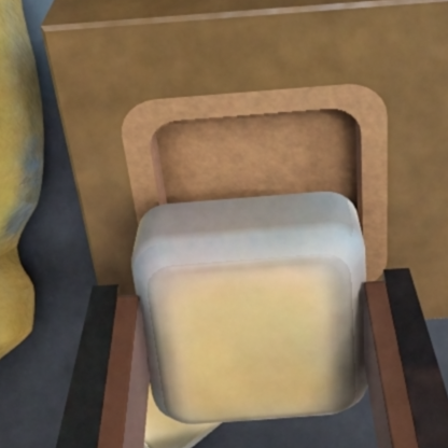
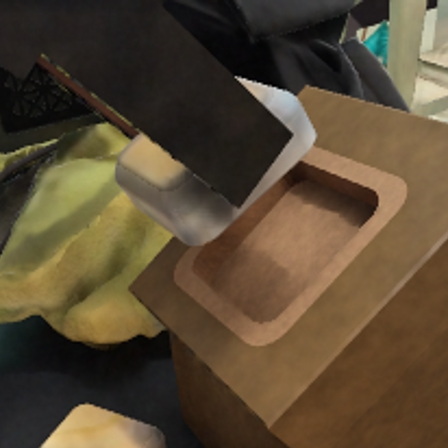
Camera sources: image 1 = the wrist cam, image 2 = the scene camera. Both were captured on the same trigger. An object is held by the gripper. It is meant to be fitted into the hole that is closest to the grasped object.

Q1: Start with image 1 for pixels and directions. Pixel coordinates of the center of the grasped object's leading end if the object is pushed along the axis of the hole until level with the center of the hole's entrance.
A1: [251, 200]
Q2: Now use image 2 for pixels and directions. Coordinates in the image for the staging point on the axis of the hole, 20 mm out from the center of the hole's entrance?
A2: [228, 181]
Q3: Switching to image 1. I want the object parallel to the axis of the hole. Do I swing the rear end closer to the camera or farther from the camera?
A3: farther
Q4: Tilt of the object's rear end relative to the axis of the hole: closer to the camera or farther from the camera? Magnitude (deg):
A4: closer, 6.7°
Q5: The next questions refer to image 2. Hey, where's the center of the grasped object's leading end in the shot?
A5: [220, 174]
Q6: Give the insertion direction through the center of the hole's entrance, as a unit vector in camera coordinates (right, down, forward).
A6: [0.65, 0.49, 0.58]
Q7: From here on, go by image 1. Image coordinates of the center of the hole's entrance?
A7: [260, 200]
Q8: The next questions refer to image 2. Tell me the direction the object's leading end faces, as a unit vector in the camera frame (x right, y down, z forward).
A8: [0.57, 0.57, 0.59]
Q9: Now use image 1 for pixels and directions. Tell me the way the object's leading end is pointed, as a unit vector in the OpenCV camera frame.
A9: [0.00, -0.36, 0.93]
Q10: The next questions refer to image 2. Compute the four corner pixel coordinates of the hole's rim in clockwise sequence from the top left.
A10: [286, 154], [390, 196], [265, 332], [185, 268]
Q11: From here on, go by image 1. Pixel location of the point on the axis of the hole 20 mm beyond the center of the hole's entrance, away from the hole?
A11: [263, 278]
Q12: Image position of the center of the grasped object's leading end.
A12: [253, 286]
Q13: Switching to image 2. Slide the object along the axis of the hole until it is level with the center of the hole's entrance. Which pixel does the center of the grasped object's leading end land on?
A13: [273, 233]
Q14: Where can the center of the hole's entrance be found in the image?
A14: [276, 236]
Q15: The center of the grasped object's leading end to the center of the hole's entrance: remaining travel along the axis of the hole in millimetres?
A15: 21.8 mm
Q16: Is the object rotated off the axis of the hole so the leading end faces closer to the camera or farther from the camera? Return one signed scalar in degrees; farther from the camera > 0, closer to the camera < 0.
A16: -0.7
